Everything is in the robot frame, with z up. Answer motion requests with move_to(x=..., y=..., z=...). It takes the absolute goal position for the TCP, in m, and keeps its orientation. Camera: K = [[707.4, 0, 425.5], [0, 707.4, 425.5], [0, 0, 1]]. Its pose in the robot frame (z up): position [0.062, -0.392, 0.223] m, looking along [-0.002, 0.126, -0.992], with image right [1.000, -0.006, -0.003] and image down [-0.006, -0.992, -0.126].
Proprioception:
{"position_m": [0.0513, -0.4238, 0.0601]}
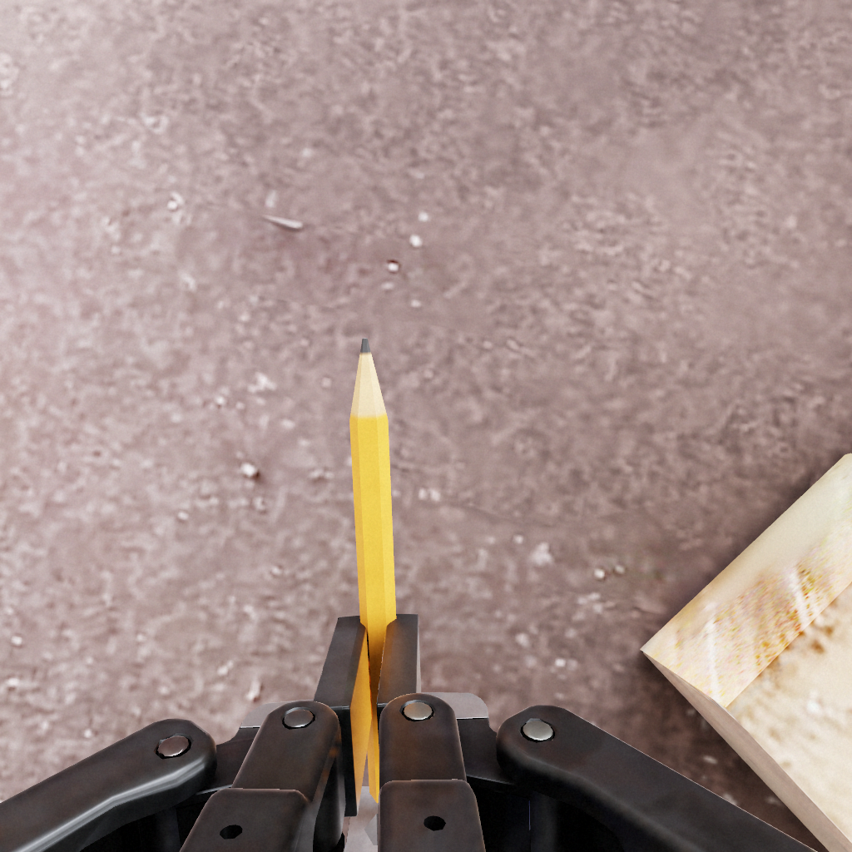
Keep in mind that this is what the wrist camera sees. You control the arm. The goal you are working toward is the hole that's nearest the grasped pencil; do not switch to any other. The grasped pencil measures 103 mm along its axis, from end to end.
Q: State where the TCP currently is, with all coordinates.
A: [0.0513, -0.4238, 0.0601]
